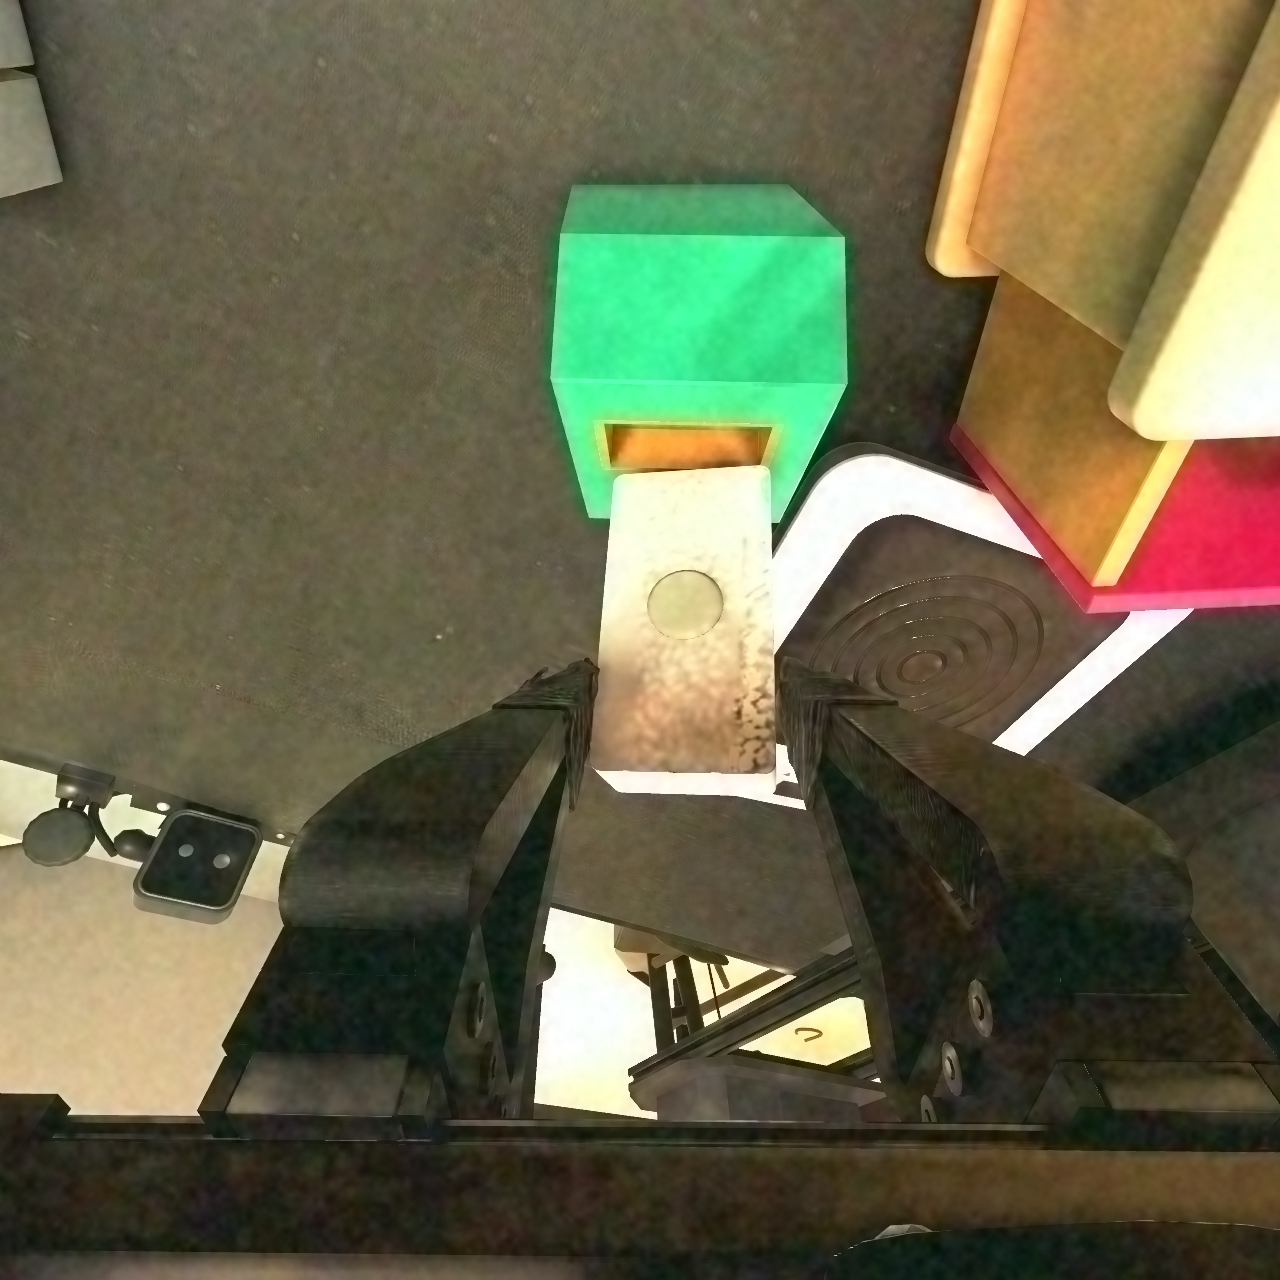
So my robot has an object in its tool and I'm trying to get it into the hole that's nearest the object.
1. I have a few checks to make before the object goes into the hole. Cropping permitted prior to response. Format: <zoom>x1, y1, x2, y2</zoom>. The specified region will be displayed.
<zoom>390, 340, 880, 830</zoom>
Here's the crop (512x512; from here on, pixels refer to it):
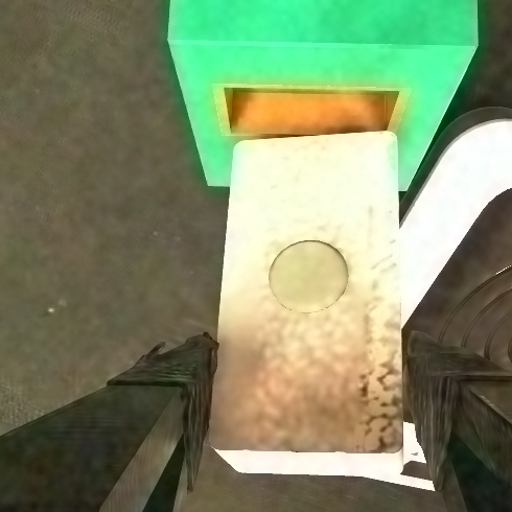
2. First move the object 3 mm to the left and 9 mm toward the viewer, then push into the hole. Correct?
No. Swing the object's tail end 12° away from the viewer, pivoting on its leading end. Roll it 9° clockwise, as seen from its tail end. Then make that move, and slide it straight in.
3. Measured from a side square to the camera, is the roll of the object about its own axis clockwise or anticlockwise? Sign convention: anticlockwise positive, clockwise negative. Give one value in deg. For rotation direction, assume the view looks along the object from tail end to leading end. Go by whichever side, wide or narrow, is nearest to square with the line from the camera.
7
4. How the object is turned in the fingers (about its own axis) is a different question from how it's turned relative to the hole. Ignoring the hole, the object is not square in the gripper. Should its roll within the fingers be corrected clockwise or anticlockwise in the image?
Clockwise
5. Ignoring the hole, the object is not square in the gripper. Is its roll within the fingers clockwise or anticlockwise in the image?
Anticlockwise
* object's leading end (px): x=319, y=163
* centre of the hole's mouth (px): x=309, y=113
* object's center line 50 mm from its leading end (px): x=311, y=365
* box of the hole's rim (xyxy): [223, 87, 400, 136]
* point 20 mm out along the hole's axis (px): x=307, y=198
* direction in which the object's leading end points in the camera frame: [0.06, -0.92, 0.39]
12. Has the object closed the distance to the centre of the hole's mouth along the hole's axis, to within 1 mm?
no
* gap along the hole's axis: 8 mm
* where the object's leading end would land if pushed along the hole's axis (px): x=320, y=130
